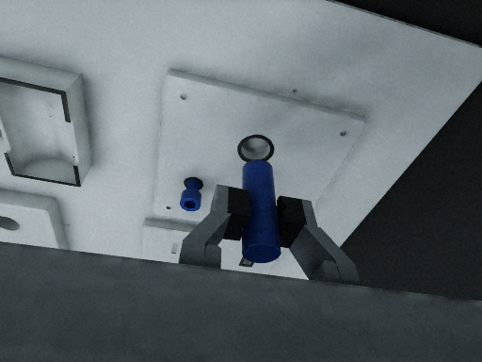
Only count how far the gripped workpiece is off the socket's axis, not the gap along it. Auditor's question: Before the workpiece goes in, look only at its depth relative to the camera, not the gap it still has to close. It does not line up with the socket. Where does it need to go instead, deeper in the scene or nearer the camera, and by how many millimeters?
Deeper in the scene, 5 mm
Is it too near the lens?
Yes
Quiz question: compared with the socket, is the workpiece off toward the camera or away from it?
Toward it
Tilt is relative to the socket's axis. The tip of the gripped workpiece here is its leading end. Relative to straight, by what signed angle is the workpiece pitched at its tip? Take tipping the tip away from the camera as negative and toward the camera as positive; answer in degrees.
+3°
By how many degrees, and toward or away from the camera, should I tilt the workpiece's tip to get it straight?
3 degrees, away from the camera.
